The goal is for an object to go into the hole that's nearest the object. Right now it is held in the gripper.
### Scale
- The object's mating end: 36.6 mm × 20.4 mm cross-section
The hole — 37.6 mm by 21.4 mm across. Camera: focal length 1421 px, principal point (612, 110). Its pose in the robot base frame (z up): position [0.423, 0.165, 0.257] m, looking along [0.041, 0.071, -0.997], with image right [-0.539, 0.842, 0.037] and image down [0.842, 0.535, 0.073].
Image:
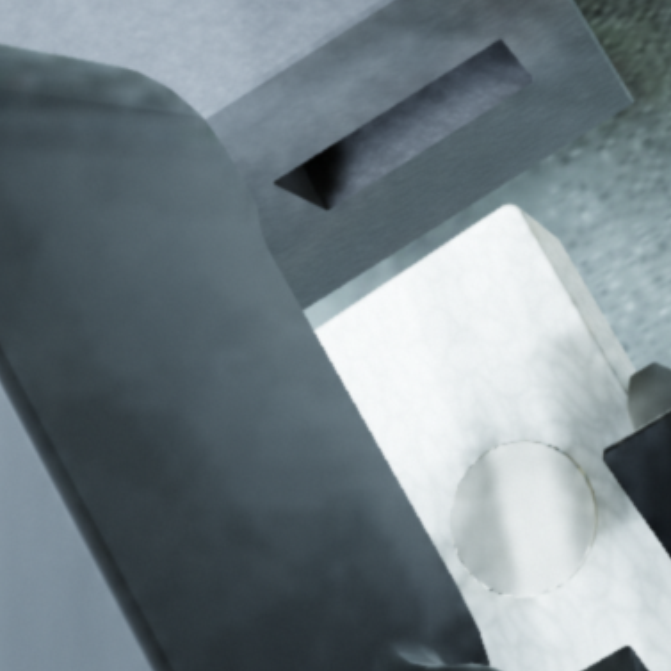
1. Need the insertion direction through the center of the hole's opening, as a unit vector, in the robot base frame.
[-0.40, -0.84, -0.38]

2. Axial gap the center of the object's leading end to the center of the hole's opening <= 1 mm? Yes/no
No

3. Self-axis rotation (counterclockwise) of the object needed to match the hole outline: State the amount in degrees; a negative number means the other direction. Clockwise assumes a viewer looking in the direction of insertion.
-1.3

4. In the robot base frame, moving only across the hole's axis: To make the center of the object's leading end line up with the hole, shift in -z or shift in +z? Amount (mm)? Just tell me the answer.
-z, 7.5 mm

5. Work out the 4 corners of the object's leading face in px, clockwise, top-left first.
(277, 350), (512, 197), (554, 231), (340, 370)

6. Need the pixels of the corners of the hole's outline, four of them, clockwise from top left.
(271, 182), (500, 38), (534, 80), (327, 211)

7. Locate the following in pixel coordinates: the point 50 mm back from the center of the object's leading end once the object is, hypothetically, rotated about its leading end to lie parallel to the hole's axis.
(608, 627)

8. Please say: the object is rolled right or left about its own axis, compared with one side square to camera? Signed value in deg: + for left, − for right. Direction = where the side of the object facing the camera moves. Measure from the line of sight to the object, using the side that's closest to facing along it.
12.6

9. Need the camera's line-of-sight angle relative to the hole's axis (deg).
68.8°

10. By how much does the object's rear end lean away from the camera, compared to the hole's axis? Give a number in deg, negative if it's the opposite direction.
-4.0

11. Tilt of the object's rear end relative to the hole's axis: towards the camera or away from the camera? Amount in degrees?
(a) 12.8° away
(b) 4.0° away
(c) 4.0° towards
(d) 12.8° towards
c

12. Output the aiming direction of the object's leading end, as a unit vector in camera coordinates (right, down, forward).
[-0.50, -0.78, 0.37]

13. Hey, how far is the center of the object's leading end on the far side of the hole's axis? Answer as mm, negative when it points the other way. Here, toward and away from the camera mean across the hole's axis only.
-6.6

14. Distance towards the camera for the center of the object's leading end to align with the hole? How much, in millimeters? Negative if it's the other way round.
-6.6

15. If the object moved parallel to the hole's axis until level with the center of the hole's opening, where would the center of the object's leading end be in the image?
(344, 145)

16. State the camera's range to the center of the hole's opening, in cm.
20.9 cm

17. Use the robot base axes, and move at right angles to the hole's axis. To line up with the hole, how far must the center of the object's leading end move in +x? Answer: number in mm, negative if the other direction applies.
-5.9

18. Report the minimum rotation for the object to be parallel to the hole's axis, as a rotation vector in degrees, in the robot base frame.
[-4, 2, 0]

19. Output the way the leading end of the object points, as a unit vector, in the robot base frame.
[-0.38, -0.81, -0.44]

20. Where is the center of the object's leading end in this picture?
(422, 288)

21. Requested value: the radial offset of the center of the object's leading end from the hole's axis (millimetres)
11.4 mm
